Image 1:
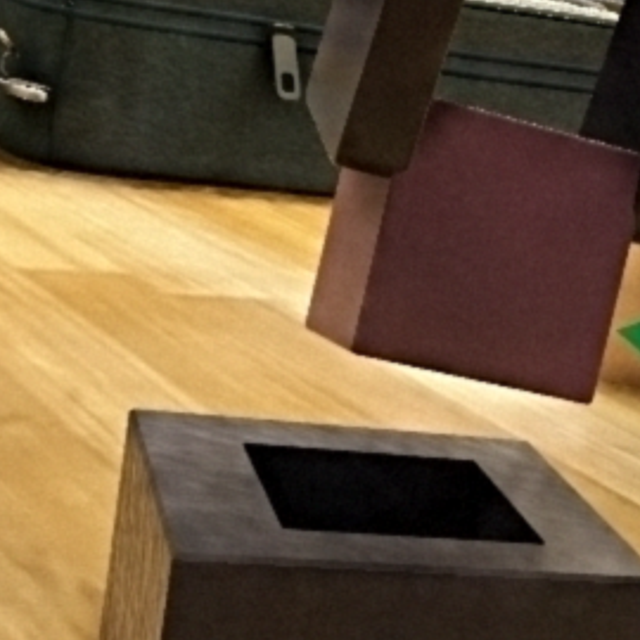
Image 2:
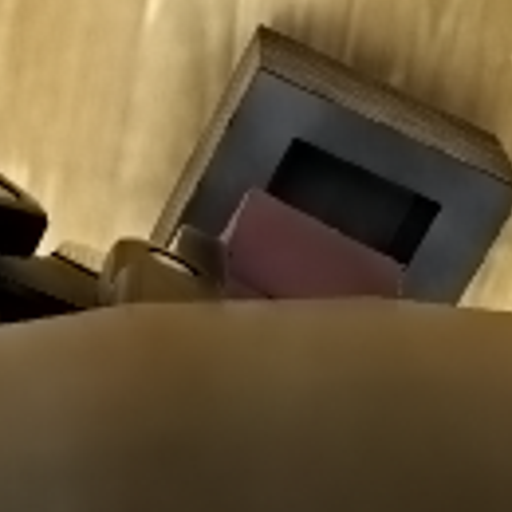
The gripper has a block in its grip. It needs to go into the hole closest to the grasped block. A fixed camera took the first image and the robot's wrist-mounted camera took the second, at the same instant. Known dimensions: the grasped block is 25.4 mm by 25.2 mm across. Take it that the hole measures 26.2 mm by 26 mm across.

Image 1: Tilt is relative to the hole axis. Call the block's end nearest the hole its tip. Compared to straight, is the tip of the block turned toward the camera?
Yes
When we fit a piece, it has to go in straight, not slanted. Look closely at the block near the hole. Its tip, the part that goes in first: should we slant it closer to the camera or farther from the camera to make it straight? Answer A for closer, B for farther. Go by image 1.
B
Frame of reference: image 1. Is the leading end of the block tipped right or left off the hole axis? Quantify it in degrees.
left, 3.8°
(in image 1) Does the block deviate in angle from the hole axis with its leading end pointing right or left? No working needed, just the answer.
left
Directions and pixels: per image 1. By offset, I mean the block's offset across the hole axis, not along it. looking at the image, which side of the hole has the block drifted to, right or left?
right
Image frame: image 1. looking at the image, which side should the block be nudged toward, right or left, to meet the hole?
left
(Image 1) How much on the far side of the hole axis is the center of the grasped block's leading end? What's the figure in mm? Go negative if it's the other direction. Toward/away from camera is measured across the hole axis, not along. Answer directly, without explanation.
6.5
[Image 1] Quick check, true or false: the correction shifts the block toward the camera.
True
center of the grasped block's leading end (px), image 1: (441, 365)
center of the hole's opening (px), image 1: (387, 491)
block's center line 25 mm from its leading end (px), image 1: (497, 133)
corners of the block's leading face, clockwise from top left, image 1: (302, 328), (517, 375), (593, 406), (351, 354)
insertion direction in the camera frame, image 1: [-0.18, 0.96, 0.20]
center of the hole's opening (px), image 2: (331, 240)
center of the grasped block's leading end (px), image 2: (288, 287)
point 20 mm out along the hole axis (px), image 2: (338, 294)
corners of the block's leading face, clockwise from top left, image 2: (252, 183), (405, 264), (323, 383), (177, 307)
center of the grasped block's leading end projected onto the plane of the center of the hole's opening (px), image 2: (287, 254)
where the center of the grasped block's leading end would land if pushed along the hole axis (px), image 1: (422, 478)
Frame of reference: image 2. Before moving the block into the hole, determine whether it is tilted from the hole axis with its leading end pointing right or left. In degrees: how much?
right, 9.9°
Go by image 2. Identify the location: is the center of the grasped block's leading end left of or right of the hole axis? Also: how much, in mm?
left, 7.1 mm
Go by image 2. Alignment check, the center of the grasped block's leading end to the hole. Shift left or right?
right
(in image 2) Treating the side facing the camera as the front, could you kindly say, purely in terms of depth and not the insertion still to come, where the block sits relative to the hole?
Behind it
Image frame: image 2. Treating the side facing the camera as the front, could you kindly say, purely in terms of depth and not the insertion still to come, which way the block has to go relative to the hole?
Toward the front
